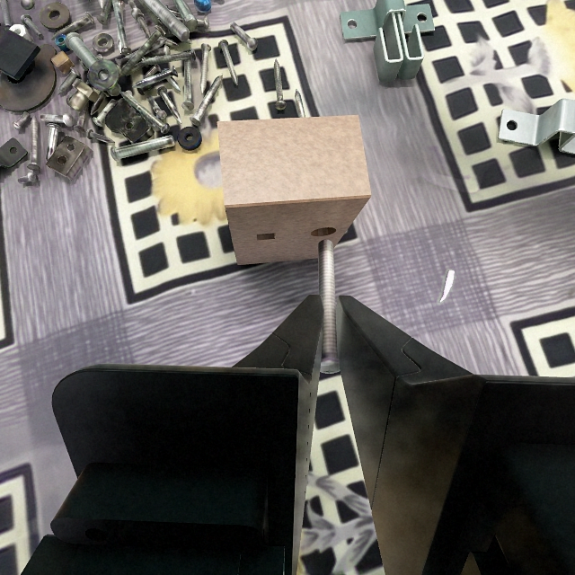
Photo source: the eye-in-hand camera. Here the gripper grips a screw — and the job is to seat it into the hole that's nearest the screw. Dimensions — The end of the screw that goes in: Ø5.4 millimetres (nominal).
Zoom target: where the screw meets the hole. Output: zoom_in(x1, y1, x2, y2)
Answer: zoom_in(270, 220, 390, 340)
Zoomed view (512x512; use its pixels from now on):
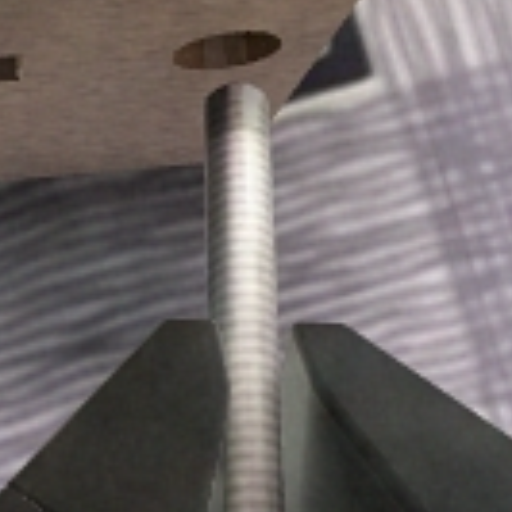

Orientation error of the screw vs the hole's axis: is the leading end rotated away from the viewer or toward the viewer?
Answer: Away

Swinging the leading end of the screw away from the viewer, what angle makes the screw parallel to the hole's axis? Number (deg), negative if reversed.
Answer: -23

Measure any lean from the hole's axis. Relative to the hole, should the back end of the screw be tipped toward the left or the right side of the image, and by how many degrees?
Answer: Toward the right side, 5 degrees

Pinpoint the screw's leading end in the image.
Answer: [235, 97]

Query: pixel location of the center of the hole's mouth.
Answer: [226, 51]

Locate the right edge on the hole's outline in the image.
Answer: [283, 42]

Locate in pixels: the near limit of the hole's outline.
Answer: [223, 33]

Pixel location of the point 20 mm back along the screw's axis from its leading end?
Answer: [241, 295]

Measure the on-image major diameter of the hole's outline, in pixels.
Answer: 114

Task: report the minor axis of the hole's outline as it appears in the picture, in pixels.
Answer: 35

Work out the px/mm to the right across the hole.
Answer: 11.7

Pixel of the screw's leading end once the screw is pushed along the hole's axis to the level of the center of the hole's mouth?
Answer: [229, 51]
